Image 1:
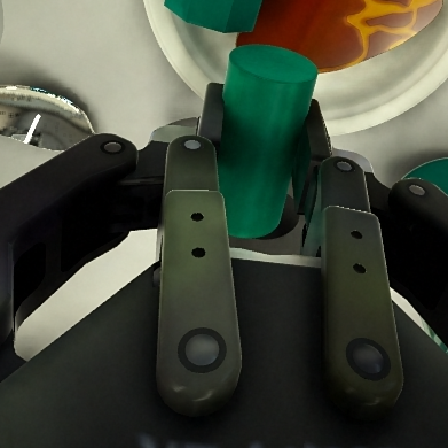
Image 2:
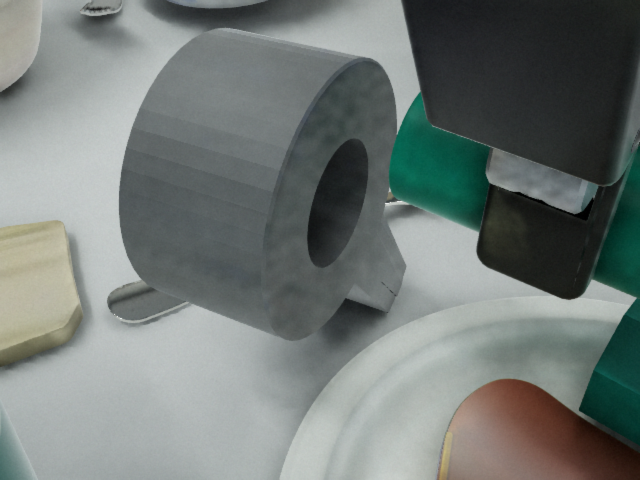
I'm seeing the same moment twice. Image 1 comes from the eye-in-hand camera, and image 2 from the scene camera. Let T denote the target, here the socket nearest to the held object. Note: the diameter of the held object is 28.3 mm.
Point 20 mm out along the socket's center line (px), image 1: [265, 171]

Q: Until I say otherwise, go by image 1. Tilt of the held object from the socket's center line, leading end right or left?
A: Left

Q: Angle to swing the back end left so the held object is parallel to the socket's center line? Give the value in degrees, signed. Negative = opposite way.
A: 6
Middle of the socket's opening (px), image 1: [261, 210]
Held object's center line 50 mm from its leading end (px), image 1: [268, 88]

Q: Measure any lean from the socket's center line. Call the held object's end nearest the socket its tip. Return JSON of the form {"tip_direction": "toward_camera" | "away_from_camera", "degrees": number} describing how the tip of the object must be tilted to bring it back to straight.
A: {"tip_direction": "away_from_camera", "degrees": 3}

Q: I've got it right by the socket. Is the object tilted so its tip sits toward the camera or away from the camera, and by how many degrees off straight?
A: Tip toward the camera, 3°
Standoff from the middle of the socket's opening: 16.0 mm
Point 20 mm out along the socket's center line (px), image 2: [418, 227]
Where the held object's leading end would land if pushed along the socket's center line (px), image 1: [239, 242]
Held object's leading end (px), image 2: [420, 138]
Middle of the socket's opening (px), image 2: [339, 204]

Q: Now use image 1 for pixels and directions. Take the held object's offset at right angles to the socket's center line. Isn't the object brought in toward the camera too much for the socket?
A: Yes

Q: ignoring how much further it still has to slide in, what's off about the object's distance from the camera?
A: it's too close
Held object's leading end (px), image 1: [242, 210]
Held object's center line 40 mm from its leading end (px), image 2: [597, 204]
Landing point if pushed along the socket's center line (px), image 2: [355, 122]

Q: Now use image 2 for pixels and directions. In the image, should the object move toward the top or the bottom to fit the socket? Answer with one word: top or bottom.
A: bottom

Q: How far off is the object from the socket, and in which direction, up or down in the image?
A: 19.1 mm up

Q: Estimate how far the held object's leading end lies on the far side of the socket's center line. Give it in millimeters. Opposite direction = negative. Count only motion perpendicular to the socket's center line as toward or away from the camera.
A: -4.2

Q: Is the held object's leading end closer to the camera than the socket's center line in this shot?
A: Yes
